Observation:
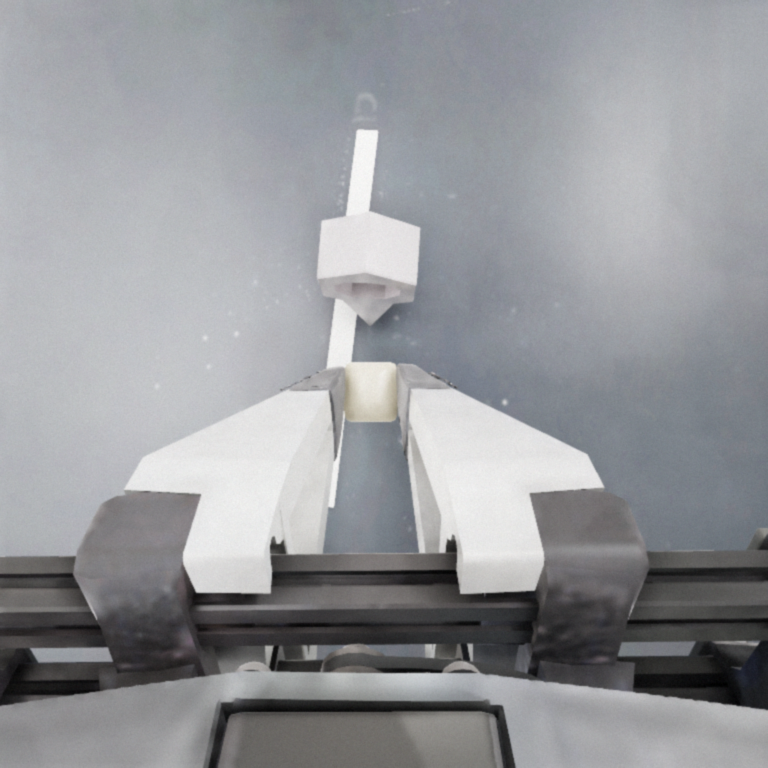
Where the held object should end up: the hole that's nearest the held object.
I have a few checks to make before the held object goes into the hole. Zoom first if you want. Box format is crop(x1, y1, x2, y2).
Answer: crop(290, 240, 510, 460)
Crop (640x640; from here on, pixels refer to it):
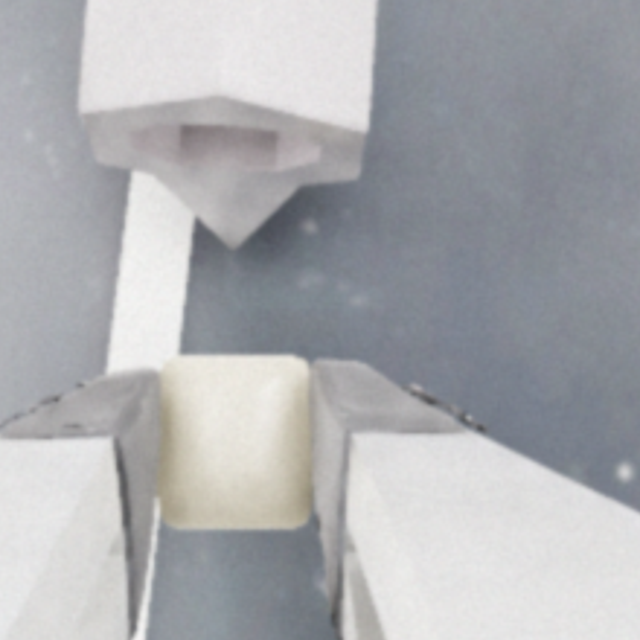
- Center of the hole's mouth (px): [224, 148]
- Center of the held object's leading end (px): [235, 359]
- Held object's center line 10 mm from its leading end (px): [235, 456]
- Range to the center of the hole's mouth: 17.3 cm
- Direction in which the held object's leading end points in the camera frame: [-0.01, -0.98, 0.20]
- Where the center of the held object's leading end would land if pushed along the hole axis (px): [250, 150]
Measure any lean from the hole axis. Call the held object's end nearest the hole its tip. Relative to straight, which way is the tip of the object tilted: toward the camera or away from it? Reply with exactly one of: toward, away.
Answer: away
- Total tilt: 5°
